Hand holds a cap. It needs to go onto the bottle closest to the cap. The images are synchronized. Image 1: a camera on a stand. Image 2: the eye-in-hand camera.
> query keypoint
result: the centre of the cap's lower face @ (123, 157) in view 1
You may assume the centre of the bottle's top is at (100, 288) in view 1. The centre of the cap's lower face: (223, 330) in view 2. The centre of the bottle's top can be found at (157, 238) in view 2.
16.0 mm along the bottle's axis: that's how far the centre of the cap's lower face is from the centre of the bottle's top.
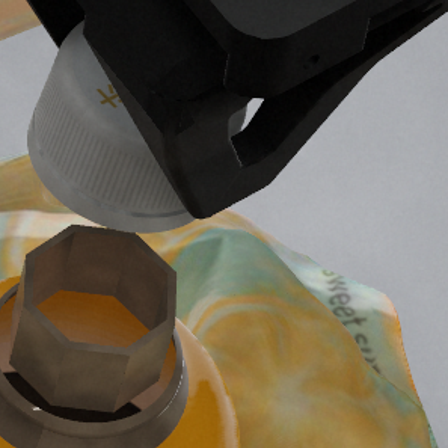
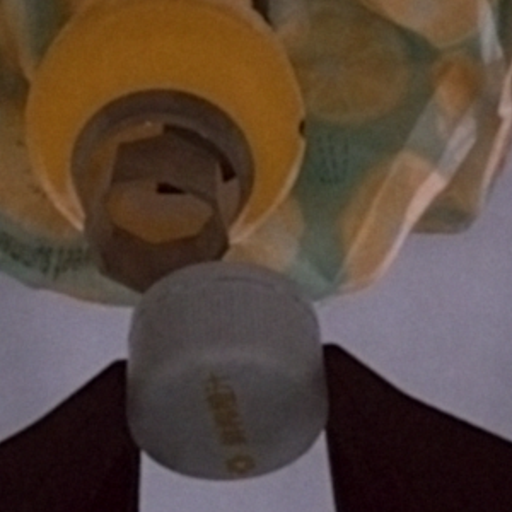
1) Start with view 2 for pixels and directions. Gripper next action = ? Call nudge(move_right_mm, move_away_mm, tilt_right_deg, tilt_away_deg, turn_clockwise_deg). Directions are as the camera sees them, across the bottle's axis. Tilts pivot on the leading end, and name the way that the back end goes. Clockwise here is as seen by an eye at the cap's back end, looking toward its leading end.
nudge(-11.8, -7.4, -2, -7, 0)

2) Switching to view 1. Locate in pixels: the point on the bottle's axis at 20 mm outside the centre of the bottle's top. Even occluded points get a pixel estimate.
(121, 213)

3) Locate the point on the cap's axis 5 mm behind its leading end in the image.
(132, 136)

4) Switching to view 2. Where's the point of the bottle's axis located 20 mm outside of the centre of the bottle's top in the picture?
(150, 308)

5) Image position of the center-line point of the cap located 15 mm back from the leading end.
(227, 402)

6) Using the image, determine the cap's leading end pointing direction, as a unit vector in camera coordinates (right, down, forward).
[-0.06, -0.62, 0.78]

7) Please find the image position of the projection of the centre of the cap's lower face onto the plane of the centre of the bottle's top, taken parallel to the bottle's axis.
(222, 275)

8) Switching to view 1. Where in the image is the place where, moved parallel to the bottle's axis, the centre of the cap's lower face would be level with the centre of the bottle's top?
(107, 218)

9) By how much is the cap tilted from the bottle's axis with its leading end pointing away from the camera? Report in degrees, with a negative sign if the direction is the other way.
-6

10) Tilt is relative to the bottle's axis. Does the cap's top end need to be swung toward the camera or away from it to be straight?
The top end needs to be swung toward the camera.
